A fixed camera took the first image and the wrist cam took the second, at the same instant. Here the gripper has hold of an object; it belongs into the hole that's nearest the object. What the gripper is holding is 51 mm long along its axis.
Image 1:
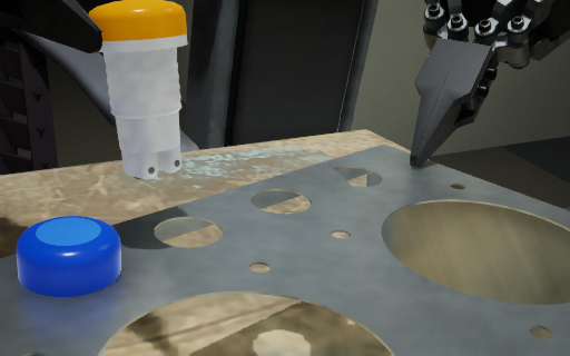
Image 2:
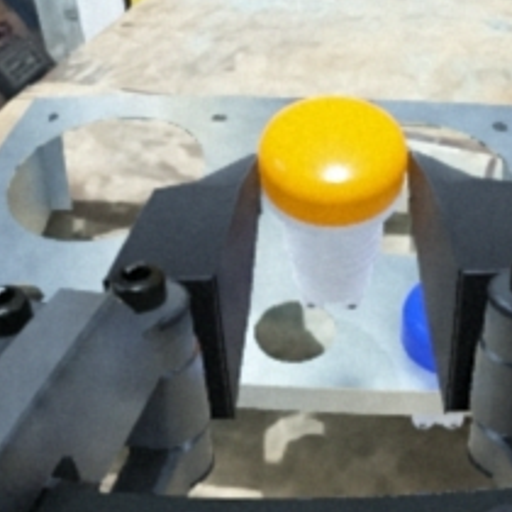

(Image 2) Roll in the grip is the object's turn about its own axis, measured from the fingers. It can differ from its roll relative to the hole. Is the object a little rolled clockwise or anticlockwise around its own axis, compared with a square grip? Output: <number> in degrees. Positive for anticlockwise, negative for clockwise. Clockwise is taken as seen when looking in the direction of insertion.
-2.8
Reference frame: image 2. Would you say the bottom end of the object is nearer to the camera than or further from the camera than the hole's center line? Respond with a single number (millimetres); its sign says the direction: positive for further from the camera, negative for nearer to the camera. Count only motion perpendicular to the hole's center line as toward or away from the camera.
-5.7
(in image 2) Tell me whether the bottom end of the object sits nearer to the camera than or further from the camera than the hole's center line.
nearer
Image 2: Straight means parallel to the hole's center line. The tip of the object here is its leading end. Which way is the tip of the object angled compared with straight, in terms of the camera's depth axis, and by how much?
Away from the camera, 9.4°
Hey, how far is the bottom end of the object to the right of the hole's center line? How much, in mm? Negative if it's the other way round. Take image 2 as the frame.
9.6
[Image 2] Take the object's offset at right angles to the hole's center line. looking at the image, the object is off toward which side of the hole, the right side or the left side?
the right side
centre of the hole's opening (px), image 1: x=188, y=231
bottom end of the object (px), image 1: x=153, y=174
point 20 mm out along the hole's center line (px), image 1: x=190, y=172
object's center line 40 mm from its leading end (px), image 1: x=139, y=38
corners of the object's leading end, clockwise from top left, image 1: x=123, y=176, x=160, y=166, x=183, y=171, x=145, y=182
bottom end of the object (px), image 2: x=332, y=292
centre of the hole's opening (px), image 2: x=294, y=330
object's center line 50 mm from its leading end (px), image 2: x=332, y=134
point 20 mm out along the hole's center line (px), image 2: x=290, y=276
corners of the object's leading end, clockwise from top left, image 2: x=303, y=271, x=362, y=272, x=361, y=313, x=301, y=311
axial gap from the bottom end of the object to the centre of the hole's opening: 20.2 mm
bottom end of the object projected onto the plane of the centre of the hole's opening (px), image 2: x=332, y=346
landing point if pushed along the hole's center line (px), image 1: x=153, y=234
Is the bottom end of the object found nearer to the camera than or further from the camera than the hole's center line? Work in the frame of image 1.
nearer
